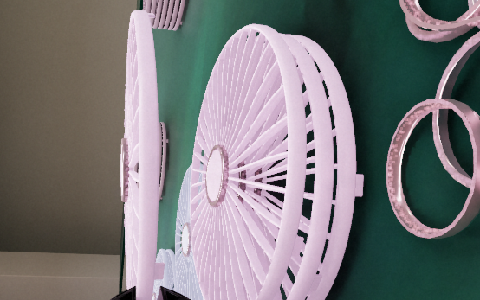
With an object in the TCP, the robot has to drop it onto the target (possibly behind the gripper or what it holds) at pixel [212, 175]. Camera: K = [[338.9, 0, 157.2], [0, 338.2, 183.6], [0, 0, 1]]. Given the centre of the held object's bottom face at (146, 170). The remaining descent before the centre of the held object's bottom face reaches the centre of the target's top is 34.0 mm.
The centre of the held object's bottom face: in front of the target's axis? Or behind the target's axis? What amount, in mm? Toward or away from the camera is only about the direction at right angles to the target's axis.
0 mm
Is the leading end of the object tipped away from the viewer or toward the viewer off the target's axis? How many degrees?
away, 0.8 degrees
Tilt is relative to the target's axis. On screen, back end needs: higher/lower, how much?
Higher, 3.3°
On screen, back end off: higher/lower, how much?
Lower, 3.3°
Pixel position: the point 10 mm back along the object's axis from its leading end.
(125, 170)
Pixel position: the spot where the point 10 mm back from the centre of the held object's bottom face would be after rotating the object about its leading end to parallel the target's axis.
(125, 169)
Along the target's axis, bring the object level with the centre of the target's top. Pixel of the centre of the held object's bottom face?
(212, 174)
